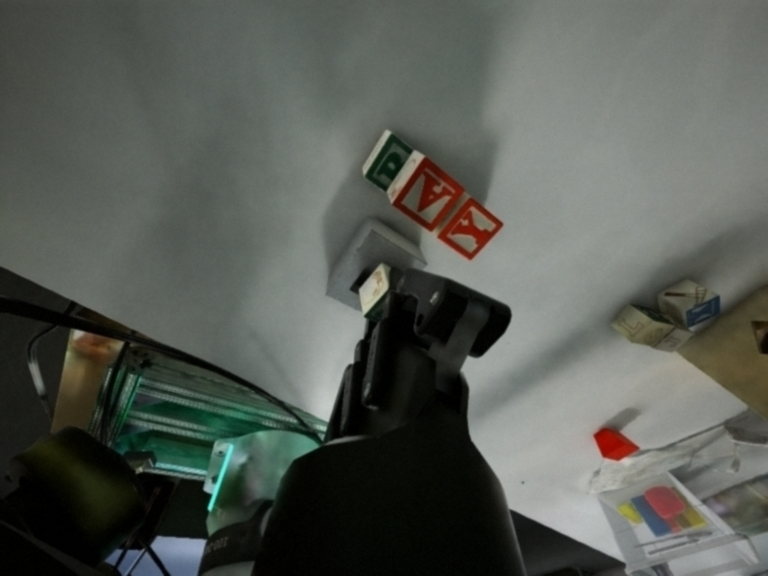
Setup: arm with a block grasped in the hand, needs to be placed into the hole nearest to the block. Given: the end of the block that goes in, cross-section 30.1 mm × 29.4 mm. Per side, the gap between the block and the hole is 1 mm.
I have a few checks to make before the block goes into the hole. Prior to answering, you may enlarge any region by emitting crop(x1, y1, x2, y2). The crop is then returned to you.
crop(320, 190, 460, 330)
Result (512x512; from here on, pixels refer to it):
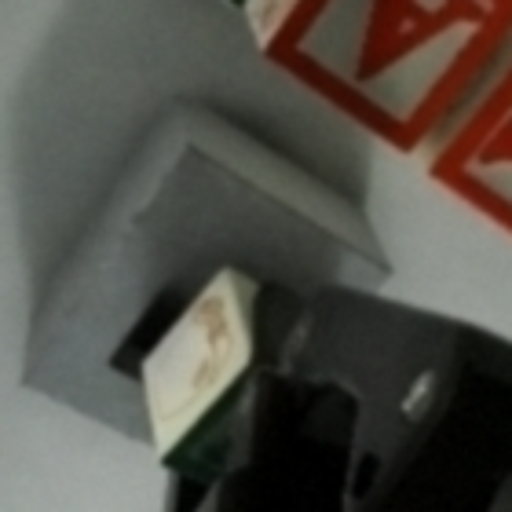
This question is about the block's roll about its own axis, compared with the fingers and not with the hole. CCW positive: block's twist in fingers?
-11°
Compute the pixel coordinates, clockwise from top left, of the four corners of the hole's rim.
(186, 253), (311, 325), (227, 426), (105, 364)
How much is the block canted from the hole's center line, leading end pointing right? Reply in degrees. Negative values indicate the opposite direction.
-5
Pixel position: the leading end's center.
(237, 344)
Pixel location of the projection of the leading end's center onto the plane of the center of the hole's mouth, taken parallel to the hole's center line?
(235, 337)
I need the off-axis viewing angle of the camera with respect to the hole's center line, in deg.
32
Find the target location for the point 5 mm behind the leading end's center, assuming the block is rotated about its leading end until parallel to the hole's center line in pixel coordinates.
(239, 357)
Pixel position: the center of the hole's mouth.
(208, 345)
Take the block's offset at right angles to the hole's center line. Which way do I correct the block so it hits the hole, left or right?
left
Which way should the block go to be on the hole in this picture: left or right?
left
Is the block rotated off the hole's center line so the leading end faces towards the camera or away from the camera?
Towards
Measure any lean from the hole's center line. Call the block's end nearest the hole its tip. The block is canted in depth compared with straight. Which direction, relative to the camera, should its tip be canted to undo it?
Away from the camera
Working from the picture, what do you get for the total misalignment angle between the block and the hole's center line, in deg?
8
